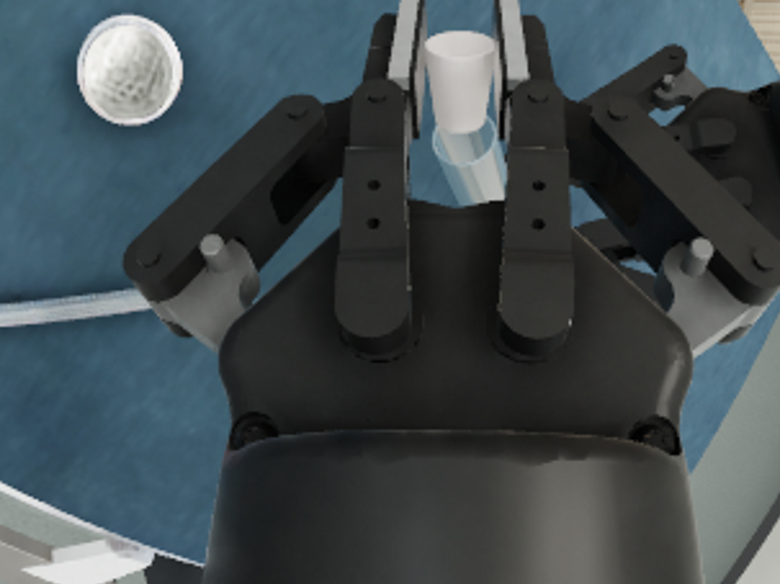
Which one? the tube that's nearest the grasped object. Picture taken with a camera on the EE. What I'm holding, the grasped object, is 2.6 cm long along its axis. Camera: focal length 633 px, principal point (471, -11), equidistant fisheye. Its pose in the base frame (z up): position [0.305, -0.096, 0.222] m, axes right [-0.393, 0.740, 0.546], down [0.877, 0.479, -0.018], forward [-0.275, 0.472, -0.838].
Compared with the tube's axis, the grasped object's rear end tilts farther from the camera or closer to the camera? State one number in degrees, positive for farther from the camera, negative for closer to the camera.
26
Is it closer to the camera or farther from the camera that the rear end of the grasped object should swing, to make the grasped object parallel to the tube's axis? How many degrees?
26 degrees closer
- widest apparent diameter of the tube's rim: 58 px
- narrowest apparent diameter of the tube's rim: 49 px
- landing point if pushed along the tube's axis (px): (465, 136)
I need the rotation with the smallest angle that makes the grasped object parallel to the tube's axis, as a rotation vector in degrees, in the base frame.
[-6, 19, 24]
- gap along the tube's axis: 9 mm
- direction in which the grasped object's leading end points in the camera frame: [-0.01, 0.95, 0.30]
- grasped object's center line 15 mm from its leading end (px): (460, 77)
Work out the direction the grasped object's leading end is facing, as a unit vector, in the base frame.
[0.76, 0.59, -0.27]
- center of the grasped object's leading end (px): (460, 121)
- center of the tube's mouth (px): (463, 135)
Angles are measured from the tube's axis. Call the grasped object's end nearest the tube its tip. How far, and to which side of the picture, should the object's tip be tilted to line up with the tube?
17° to the right
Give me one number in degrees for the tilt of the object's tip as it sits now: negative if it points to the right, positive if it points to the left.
+17°
